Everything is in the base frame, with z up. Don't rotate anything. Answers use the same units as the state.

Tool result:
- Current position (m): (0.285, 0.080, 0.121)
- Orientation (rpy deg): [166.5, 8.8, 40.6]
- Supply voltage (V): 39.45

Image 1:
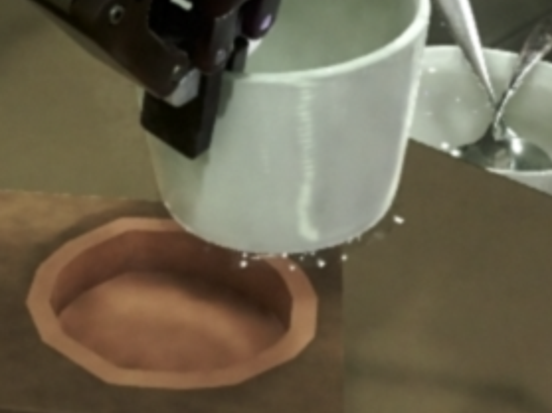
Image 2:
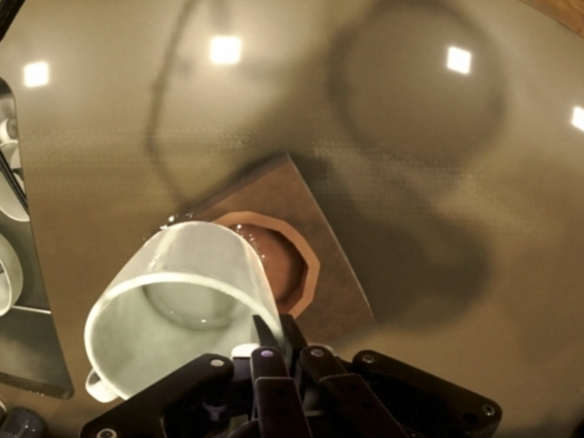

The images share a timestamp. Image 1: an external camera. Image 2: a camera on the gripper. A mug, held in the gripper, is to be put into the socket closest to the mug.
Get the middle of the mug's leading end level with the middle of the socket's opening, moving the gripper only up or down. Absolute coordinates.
(0.285, 0.080, 0.085)
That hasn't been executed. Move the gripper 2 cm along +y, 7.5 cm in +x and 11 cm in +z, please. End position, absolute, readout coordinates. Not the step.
(0.360, 0.100, 0.231)
